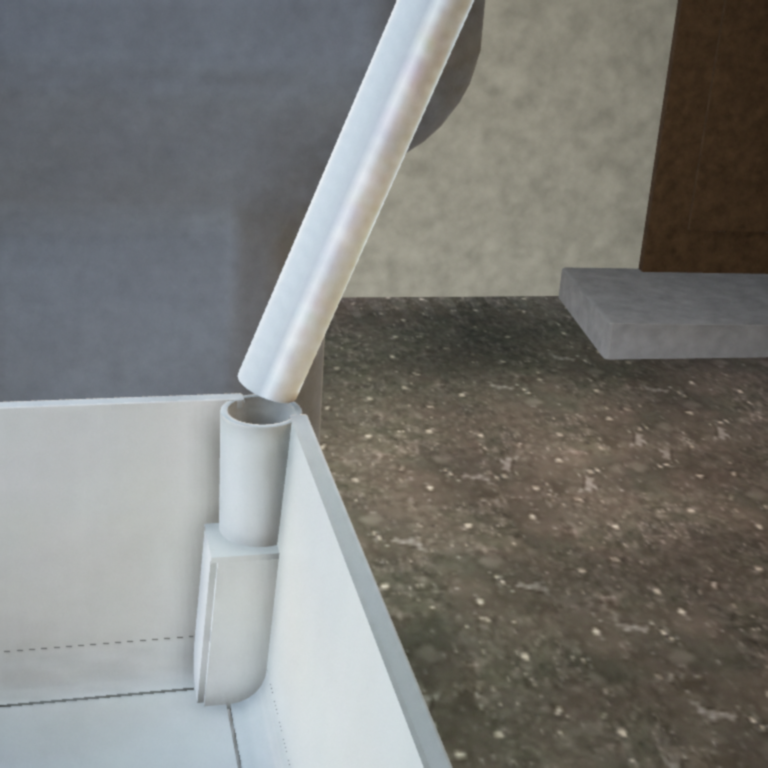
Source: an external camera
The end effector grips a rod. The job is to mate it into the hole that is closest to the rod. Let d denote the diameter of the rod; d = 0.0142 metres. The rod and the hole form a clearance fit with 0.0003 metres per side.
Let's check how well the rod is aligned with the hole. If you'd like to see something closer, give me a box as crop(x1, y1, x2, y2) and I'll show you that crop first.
crop(60, 210, 390, 540)
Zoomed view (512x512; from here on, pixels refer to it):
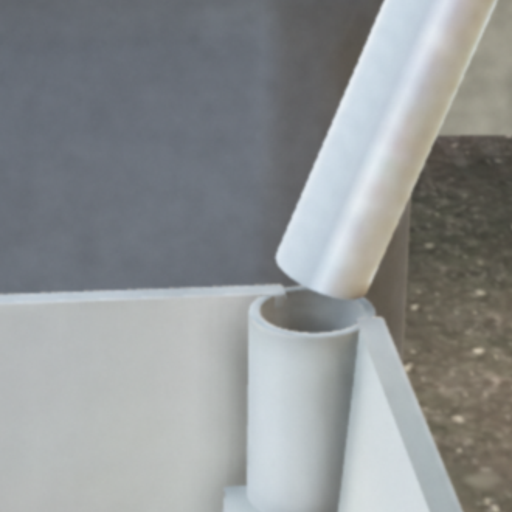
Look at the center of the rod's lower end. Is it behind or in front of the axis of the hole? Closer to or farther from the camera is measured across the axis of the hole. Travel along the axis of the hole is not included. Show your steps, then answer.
Lower end at (320, 275), hole at (312, 310)
Gap along the axis ≈ 3.8 mm
Pushed straight in, it lands at (320, 299)
Its miss has a component of 11.3 px away from the viewer
Scale that way ≈ 2.82 px/mm
Offset = 11.3 / 2.82 = 4.0 mm
Answer: behind
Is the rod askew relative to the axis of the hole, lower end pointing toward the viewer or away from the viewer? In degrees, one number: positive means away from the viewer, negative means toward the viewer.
0
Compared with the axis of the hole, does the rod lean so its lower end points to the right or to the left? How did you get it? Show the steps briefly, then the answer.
Lower end at (320, 275)
30 mm back along its center line: (400, 92)
If it were straight, that would be at (325, 78)
The difference has a component of 74.9 px to the right
At about 7.15 px/mm, that's 74.9 / 7.15 = 10.5 mm
Its upper end leans asin(10.5 / 30) = 20° that way, so its lower end points to the left
Answer: left
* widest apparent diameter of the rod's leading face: 98 px
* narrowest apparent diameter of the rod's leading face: 36 px
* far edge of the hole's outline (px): (313, 289)
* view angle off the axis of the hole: 66°
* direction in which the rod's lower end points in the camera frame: [-0.40, 0.86, 0.32]
